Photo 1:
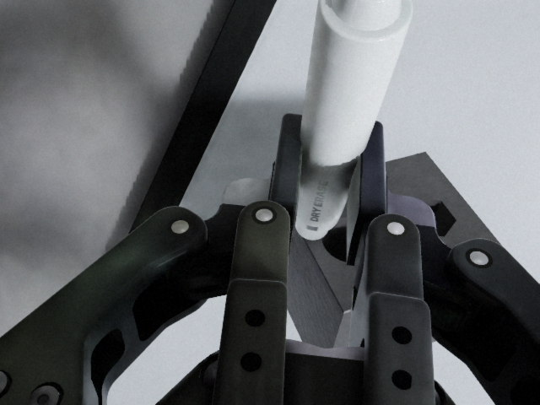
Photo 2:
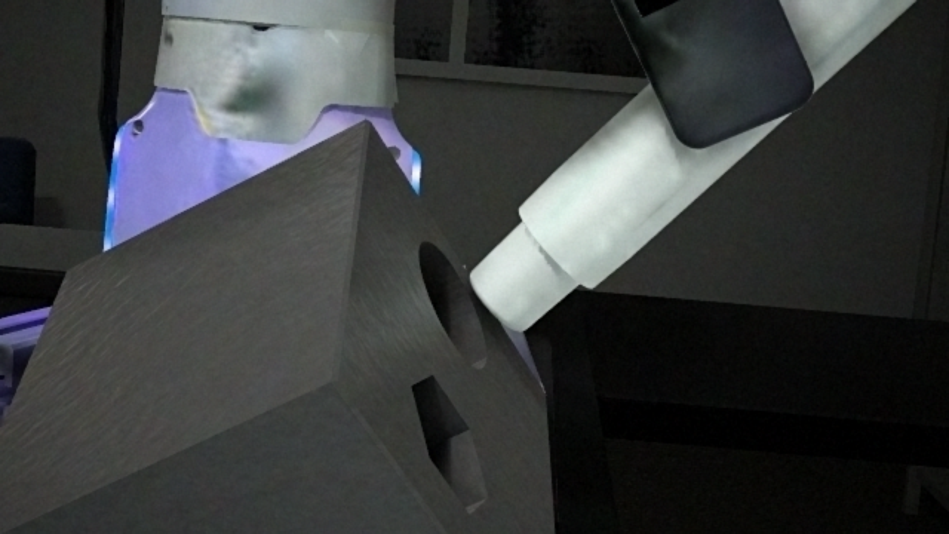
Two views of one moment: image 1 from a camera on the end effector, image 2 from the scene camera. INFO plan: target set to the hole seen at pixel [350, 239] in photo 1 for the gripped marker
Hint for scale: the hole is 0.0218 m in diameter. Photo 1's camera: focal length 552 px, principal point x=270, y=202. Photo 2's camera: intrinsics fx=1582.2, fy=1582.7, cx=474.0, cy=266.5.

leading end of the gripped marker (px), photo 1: x=312, y=224
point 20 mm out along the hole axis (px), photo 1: x=359, y=204
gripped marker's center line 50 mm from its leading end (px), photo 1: x=327, y=162
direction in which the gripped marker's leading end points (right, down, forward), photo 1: [-0.02, 0.41, 0.91]
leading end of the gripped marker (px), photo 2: x=494, y=304
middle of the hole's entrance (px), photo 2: x=453, y=304
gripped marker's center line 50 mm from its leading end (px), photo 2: x=720, y=96
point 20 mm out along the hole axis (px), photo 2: x=567, y=251
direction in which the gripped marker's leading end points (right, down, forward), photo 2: [-0.71, 0.66, 0.23]
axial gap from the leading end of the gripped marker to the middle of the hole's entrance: 2.2 mm
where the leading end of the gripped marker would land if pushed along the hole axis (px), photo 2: x=482, y=309
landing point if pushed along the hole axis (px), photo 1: x=311, y=228

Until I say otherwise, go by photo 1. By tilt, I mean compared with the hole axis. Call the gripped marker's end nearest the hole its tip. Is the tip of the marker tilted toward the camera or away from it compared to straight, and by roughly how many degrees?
Away from the camera, 17°

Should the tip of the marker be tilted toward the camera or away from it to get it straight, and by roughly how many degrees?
Toward the camera, 17°

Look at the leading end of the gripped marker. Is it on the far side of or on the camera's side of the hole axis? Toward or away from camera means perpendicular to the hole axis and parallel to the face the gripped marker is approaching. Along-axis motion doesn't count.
far side

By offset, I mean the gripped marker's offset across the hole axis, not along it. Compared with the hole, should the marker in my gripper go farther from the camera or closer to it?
It should go closer to the camera.

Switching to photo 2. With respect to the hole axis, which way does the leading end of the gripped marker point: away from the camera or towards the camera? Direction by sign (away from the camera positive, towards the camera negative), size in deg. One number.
0
